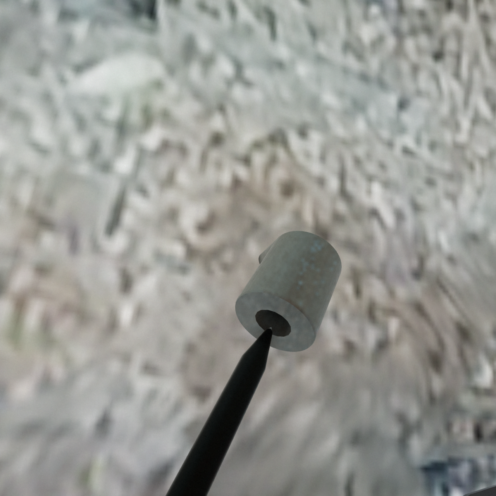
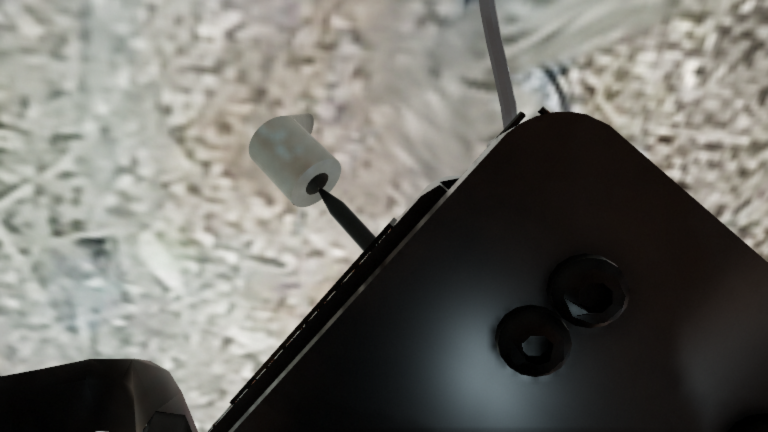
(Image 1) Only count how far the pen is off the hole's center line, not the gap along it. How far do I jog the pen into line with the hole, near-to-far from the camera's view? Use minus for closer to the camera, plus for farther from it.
+1.6 mm

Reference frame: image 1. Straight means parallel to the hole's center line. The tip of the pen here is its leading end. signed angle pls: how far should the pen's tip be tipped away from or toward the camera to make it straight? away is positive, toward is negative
-4°

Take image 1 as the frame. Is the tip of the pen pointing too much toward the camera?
No

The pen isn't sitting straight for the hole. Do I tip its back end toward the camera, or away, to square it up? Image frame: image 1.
Away
